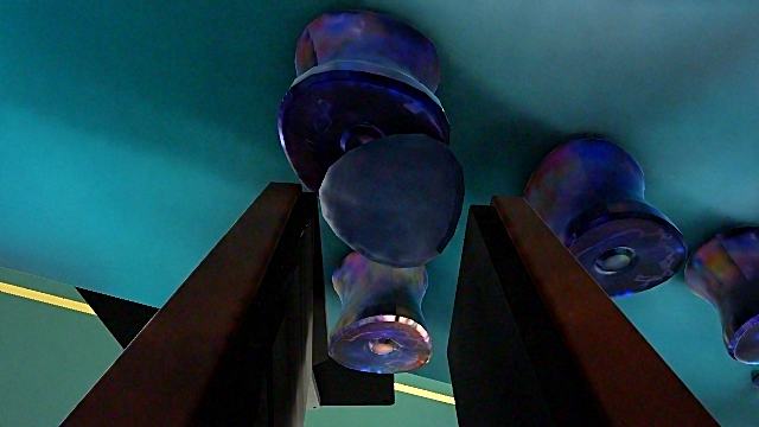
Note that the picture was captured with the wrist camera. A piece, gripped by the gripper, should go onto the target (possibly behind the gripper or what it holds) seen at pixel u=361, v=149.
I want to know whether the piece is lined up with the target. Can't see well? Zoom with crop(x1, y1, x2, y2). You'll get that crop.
crop(140, 17, 550, 427)
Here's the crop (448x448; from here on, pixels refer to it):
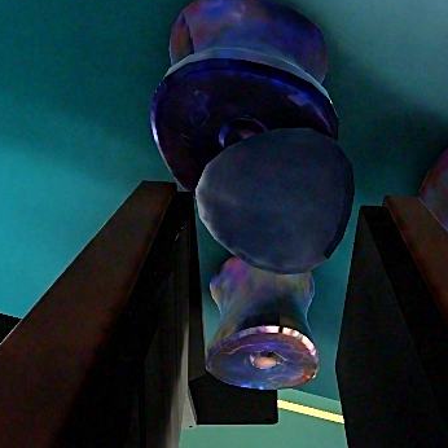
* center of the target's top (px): (241, 144)
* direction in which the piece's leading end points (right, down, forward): [0.01, -0.38, 0.92]
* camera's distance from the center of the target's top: 6.3 cm
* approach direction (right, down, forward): [0.01, -0.69, 0.73]
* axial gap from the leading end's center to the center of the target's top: 3 mm
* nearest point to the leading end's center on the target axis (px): (240, 161)
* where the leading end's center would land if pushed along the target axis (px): (278, 183)
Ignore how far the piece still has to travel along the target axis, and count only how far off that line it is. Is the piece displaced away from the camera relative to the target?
Yes
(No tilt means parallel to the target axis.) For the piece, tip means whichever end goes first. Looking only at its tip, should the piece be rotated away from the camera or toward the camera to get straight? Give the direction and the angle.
Toward the camera, 21°
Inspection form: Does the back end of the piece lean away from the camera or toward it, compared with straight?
The back end leans 21° toward the camera.
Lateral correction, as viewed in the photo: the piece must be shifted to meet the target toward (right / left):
Left
